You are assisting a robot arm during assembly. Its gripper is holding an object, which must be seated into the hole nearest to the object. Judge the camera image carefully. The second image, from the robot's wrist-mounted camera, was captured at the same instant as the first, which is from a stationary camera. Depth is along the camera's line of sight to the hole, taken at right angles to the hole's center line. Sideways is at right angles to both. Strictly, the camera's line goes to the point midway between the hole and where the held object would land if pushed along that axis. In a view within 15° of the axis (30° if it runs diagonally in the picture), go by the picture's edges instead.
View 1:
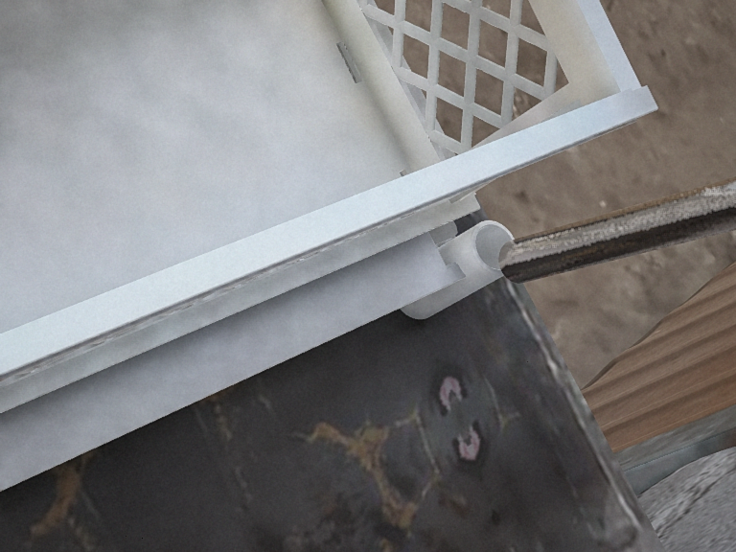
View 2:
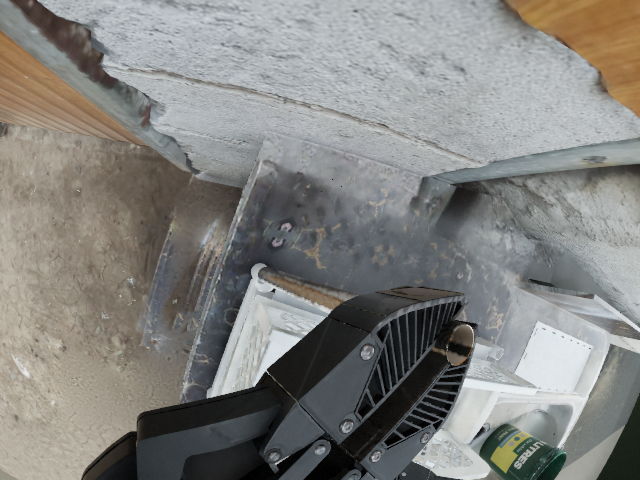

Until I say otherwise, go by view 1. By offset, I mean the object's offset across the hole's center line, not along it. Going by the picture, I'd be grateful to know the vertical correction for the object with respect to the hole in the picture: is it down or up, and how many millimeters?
Up, 8 mm
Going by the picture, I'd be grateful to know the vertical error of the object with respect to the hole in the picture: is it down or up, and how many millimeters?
Down, 8 mm
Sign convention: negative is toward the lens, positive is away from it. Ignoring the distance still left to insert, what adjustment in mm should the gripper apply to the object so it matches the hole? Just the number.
-3
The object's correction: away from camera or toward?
Toward the camera.
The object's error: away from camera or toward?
Away from the camera.
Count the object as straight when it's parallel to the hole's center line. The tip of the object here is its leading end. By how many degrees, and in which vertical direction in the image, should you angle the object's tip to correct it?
8° down
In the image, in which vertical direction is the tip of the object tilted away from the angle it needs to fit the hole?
Up
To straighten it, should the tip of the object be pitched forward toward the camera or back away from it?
The tip should be pitched forward toward the camera.
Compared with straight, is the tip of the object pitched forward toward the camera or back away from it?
The tip is pitched back away from the camera.
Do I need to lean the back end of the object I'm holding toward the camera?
No.
